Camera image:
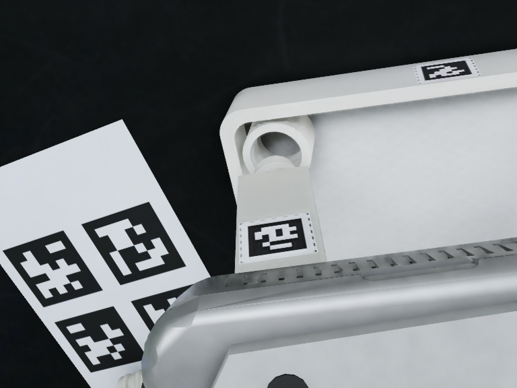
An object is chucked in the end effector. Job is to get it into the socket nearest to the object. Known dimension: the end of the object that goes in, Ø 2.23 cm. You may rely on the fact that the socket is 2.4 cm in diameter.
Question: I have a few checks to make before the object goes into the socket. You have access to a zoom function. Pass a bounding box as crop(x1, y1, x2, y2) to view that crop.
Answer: crop(190, 80, 370, 260)
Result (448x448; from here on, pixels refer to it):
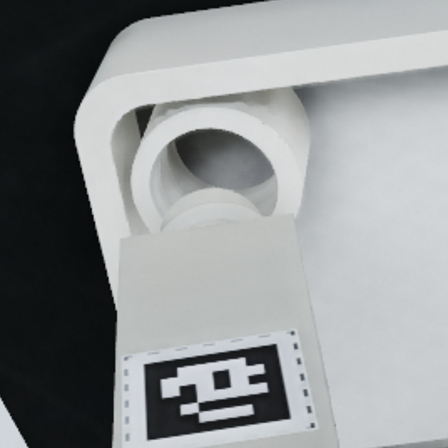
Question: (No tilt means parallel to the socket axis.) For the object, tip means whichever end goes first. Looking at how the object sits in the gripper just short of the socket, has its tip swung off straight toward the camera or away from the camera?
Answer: Its tip has swung 3° away from the camera.
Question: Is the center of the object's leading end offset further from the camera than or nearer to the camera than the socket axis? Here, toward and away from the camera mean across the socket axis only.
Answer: further
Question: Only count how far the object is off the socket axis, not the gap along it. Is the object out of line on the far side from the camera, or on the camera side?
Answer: On the far side from the camera, 7.4 mm.
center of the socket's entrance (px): x=213, y=187
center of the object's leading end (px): x=212, y=234
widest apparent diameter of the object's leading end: 106 px
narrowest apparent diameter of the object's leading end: 94 px
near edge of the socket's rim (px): x=228, y=130
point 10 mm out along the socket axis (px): x=207, y=211
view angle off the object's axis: 27 degrees
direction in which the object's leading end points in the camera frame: [-0.01, -0.48, 0.88]
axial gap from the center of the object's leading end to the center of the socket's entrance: 4.3 mm
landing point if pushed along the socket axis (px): x=215, y=223
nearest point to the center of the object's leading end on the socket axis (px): x=210, y=197
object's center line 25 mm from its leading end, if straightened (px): x=195, y=299
